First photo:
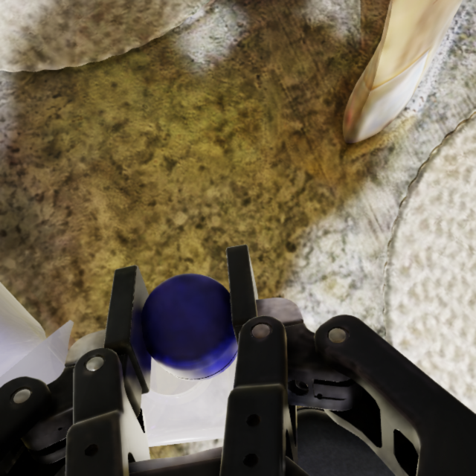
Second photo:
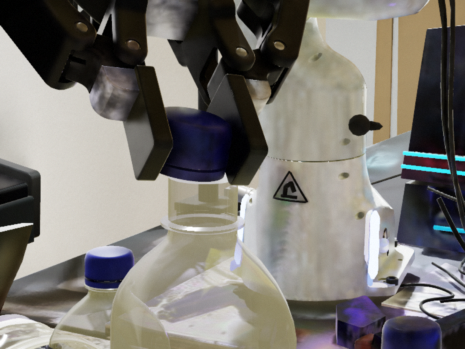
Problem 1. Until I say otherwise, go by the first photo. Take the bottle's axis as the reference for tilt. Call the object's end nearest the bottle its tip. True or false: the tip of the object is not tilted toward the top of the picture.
True
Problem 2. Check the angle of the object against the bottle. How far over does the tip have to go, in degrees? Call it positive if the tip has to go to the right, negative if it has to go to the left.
-9°
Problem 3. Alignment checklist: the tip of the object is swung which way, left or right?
right
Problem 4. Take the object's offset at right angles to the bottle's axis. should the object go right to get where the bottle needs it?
no
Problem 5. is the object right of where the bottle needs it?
yes
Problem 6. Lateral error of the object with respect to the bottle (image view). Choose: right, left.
Right
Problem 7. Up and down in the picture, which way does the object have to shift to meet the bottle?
Down
